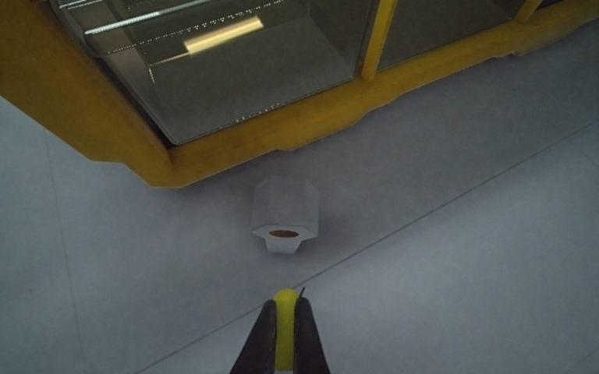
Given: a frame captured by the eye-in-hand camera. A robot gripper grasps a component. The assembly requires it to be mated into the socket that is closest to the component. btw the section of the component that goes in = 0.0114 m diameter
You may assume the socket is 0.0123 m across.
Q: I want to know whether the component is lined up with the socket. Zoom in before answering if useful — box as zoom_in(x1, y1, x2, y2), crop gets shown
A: zoom_in(220, 144, 450, 374)
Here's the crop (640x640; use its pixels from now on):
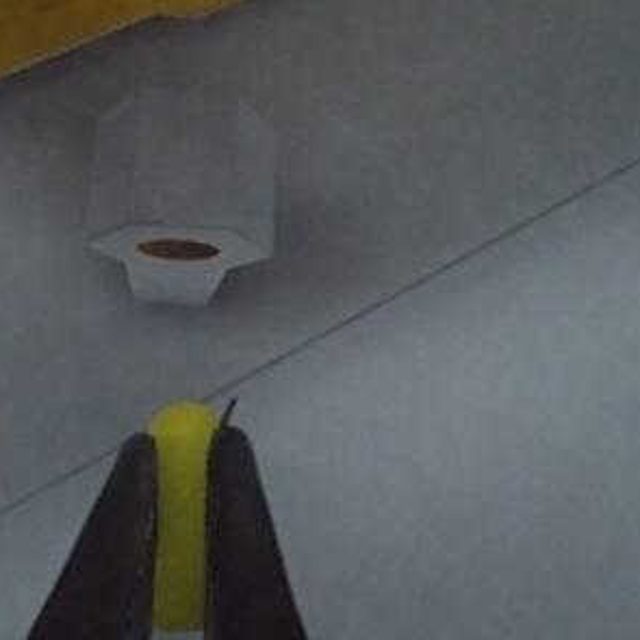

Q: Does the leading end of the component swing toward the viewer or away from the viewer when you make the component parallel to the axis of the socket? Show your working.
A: If it were straight, the component would be seen about 86° from end-on
It's seen about 93° from end-on
Its tail end leans 93 - 86 = 7° away from the viewer, so its leading end points toward the viewer
Answer: away
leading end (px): (188, 401)
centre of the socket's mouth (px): (178, 250)
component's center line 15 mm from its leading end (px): (182, 527)
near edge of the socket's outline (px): (178, 239)
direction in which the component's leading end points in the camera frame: [0.04, -0.95, 0.30]
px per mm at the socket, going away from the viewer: 1.7
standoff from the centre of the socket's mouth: 20.9 mm
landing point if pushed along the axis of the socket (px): (197, 246)
